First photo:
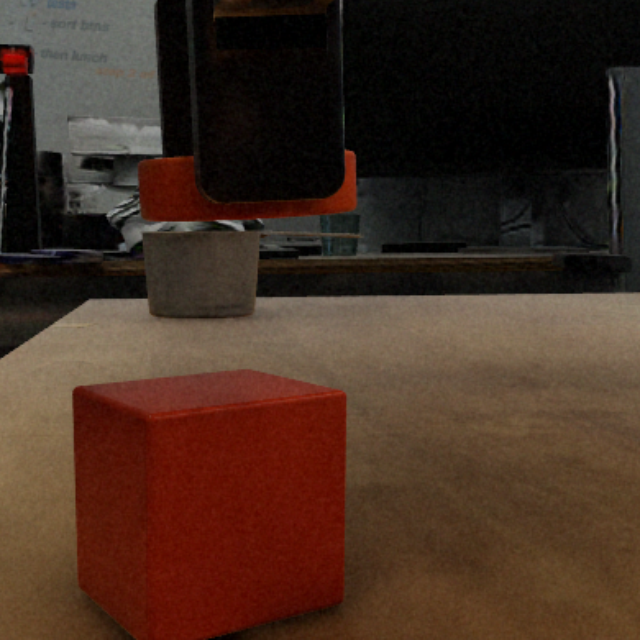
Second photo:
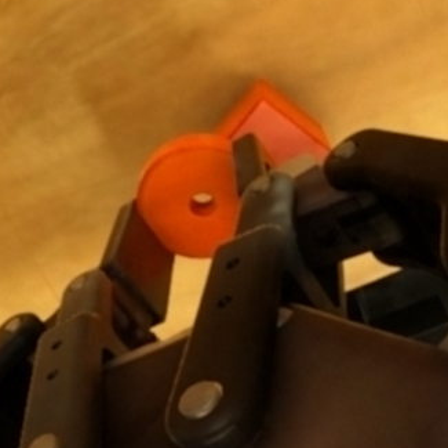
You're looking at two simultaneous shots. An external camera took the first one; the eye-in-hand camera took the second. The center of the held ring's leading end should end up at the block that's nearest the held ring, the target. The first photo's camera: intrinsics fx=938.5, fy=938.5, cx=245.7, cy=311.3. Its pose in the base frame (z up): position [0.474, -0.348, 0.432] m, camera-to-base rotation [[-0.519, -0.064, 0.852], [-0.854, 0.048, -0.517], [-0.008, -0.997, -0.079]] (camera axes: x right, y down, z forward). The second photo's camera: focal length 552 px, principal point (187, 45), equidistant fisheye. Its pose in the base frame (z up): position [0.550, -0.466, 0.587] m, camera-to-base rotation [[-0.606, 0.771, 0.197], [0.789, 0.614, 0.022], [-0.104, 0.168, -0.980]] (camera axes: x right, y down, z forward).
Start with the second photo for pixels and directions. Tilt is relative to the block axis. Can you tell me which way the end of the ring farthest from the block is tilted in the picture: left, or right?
Right
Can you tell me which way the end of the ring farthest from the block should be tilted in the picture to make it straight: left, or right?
Left
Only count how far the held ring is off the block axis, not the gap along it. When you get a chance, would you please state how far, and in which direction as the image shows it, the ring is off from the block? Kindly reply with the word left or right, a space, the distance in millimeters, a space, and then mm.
left 22.6 mm
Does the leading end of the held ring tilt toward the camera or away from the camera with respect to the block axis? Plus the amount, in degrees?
toward, 1°
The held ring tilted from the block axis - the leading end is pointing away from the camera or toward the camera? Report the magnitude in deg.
toward, 1°
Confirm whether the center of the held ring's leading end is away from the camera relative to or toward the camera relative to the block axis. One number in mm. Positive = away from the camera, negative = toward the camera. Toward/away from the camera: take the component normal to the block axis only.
1.7
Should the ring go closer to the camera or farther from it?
Closer
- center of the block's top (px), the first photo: (206, 386)
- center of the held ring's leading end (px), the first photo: (248, 215)
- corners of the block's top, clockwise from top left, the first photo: (69, 384), (250, 367), (350, 389), (147, 412)
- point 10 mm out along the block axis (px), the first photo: (205, 321)
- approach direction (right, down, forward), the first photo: [0.01, 1.00, 0.08]
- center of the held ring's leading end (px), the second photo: (201, 190)
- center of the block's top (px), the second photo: (273, 156)
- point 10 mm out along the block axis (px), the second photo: (274, 167)
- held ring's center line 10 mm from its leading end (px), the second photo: (200, 206)
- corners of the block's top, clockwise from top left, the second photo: (262, 96), (335, 153), (282, 211), (210, 158)
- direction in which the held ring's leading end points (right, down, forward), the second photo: [0.03, -0.18, 0.98]
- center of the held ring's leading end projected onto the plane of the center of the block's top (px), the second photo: (207, 159)
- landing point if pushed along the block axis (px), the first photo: (250, 366)
